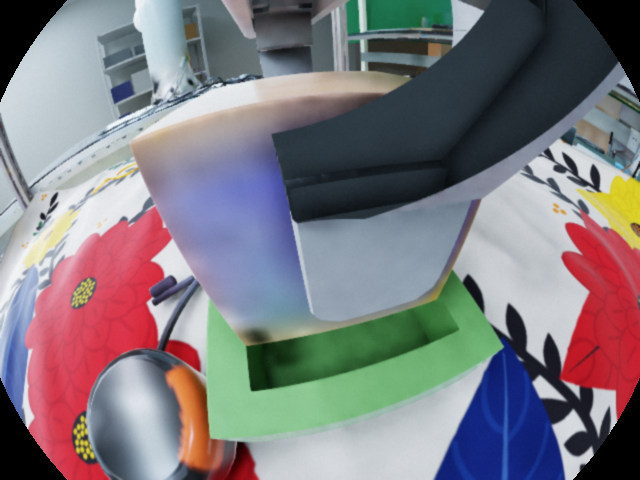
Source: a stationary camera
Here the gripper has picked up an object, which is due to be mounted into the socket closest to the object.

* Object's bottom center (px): (324,254)
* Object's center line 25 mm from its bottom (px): (320,194)
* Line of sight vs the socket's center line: 38°
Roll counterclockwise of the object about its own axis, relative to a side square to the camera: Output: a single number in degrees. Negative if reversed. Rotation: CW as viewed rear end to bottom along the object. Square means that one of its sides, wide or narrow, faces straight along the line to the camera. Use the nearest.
10
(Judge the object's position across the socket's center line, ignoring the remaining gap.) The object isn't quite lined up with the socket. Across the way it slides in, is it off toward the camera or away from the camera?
away
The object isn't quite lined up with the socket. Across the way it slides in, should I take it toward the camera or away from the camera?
toward
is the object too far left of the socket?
yes
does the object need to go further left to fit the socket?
no
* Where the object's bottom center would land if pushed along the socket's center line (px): (324,260)
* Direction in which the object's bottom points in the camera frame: [0.06, 0.73, 0.68]
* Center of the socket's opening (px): (334,280)
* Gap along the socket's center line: 3.1 mm
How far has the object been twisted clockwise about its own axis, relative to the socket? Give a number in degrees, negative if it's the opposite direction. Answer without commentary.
1
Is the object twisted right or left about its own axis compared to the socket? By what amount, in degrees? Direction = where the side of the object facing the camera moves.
1° left
